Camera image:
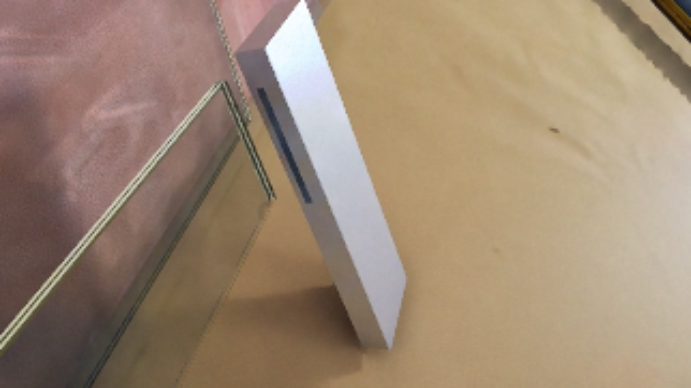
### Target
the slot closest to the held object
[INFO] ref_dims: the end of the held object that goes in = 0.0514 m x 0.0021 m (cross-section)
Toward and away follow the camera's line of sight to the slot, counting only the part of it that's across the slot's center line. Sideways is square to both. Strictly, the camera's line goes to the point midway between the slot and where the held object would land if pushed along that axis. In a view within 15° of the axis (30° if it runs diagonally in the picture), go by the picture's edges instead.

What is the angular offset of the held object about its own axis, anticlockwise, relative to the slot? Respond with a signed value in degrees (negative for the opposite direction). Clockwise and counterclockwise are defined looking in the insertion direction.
0
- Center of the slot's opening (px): (285, 148)
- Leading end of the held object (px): (250, 140)
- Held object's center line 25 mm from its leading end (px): (220, 187)
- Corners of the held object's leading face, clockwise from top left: (220, 79), (226, 78), (277, 195), (272, 195)
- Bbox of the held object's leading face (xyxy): [220, 78, 277, 195]
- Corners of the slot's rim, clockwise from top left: (256, 88), (263, 87), (313, 203), (305, 203)
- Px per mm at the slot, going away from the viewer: 2.0
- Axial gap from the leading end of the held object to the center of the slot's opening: 8 mm
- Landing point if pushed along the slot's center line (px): (259, 126)
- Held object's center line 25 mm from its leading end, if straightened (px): (220, 188)
